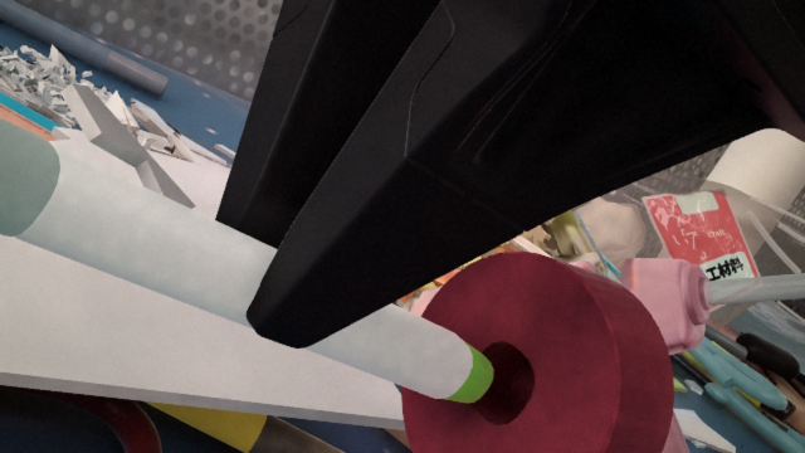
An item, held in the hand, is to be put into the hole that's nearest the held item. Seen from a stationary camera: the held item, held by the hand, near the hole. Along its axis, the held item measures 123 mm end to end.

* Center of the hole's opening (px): (499, 382)
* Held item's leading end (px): (473, 377)
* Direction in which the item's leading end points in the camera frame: [0.59, 0.34, 0.74]
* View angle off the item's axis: 35 deg
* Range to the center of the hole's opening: 18.9 cm
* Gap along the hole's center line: 0.003 m
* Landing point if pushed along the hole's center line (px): (483, 379)
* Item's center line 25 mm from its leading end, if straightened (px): (381, 362)
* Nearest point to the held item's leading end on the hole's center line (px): (490, 381)
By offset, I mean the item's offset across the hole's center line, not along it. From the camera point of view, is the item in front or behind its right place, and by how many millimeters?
Behind, 4 mm
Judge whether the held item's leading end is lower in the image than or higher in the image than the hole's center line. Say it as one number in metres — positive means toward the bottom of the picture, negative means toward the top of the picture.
0.000
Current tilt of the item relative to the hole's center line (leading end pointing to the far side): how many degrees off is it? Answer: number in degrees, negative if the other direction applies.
+4
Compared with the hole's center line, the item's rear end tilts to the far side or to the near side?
Near side
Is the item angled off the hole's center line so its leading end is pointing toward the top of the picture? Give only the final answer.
No
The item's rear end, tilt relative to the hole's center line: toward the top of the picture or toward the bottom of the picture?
Up
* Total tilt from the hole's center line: 9 deg
